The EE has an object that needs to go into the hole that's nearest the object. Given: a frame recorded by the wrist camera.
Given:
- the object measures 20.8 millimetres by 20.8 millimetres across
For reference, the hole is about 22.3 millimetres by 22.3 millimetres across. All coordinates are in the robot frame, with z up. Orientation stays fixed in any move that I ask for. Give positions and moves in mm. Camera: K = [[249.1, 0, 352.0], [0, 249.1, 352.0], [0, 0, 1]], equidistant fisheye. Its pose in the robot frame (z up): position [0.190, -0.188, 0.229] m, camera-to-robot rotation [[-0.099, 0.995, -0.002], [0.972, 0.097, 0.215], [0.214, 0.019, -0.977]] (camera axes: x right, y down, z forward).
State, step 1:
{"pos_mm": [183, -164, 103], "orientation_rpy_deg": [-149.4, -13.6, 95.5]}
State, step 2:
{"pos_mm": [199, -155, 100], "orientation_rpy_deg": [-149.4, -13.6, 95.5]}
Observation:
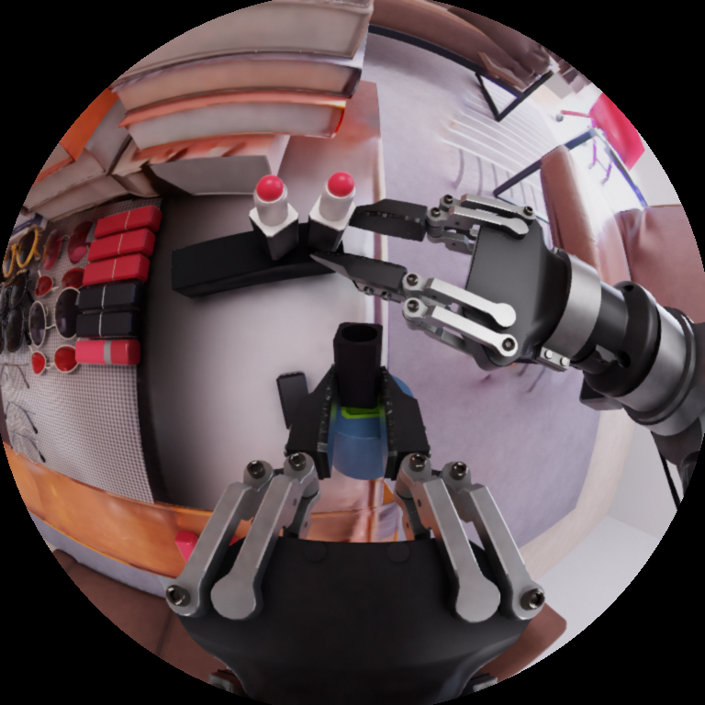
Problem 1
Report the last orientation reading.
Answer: [-149.4, -13.6, 95.5]
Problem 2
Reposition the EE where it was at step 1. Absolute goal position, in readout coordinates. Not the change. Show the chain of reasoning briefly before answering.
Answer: Now at [199, -155, 100]
Move by [-16, -9, 3]
x: 199 - 16 = 183
y: -155 - 9 = -164
z: 100 + 3 = 103
Answer: [183, -164, 103]
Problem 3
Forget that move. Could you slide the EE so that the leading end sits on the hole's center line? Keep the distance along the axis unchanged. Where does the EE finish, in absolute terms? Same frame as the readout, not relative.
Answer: [199, -151, 101]
